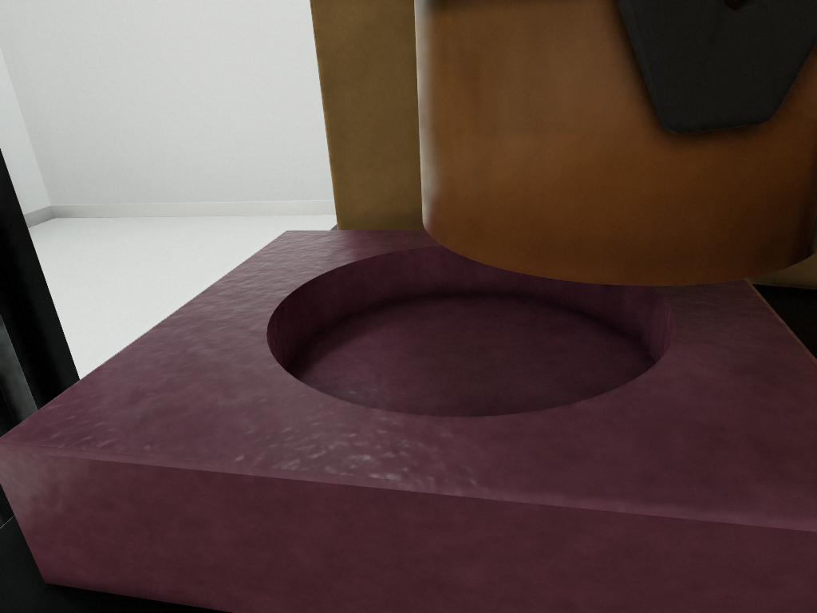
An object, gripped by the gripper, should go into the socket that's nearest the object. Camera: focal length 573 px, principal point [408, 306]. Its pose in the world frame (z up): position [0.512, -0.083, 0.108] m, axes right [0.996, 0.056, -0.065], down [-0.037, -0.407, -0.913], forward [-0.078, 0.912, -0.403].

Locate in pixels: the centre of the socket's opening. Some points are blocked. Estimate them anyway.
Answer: [463, 304]
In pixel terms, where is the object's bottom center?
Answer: [604, 216]
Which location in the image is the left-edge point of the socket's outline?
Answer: [283, 299]
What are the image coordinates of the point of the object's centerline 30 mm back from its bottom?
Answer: [618, 75]
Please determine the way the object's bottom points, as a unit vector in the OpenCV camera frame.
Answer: [0.05, 0.91, 0.42]
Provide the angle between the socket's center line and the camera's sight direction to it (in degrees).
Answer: 66.2°
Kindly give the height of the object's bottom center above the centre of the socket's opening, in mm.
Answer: 13.9 mm
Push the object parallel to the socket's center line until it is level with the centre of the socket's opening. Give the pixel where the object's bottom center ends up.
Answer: [600, 272]
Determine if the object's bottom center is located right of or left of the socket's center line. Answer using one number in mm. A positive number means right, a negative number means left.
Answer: +30.4
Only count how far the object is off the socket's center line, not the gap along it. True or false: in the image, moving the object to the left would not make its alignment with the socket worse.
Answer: True
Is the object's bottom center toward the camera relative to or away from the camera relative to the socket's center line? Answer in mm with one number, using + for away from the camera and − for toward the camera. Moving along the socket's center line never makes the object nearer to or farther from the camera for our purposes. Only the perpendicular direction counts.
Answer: +20.2
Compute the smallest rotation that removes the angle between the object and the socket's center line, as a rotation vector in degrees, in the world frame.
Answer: [-1, -1, 0]
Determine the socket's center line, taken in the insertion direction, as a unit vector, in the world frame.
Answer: [0.00, 0.00, -1.00]
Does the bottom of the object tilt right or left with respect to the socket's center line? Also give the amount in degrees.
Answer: Left, 1.2°
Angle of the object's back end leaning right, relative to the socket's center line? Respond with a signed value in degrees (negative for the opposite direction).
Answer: +1.2
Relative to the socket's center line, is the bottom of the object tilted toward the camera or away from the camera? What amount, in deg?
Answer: Away, 0.8°
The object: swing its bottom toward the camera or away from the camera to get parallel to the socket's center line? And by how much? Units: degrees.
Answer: Toward, 0.8°
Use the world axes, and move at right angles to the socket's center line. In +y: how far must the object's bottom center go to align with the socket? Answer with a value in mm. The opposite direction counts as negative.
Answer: -15.4
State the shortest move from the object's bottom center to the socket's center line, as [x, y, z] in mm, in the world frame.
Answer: [-33.1, -15.4, 0.0]
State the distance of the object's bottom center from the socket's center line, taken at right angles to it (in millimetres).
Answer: 36.5 mm
